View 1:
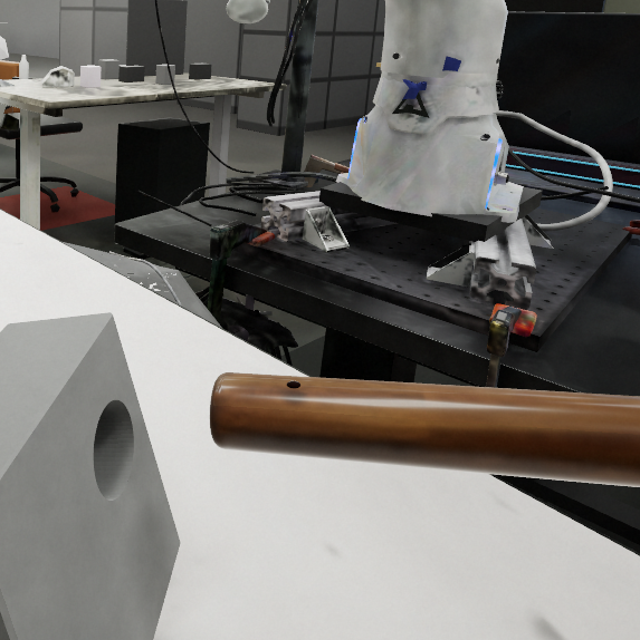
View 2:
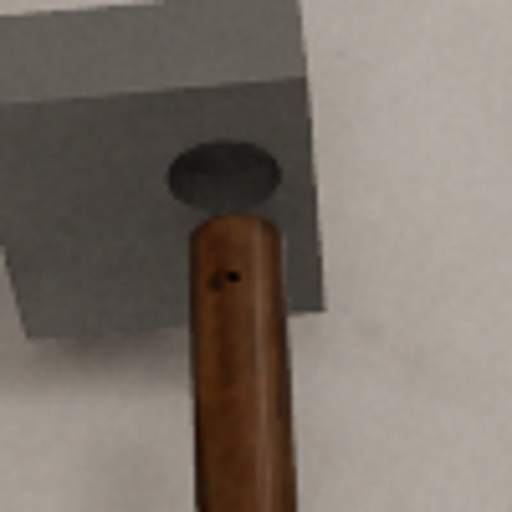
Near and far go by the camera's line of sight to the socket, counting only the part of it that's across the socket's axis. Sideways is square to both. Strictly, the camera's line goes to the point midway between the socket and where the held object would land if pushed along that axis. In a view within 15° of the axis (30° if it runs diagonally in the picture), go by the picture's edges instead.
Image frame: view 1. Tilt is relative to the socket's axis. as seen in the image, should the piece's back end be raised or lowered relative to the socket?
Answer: it should be raised.
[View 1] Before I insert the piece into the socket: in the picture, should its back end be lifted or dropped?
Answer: Lifted
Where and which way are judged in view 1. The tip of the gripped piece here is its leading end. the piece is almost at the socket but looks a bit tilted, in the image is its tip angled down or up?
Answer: its tip is angled up.
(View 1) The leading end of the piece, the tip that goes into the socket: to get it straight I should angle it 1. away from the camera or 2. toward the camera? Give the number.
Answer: 1
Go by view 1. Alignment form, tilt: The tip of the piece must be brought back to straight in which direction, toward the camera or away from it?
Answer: The tip must be brought back 4° away from the camera.
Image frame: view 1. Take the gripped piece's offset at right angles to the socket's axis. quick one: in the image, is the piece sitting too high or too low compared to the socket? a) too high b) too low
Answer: a
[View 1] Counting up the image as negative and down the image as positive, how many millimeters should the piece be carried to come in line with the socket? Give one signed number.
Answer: +6.7 mm
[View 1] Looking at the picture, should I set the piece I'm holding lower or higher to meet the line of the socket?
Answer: lower
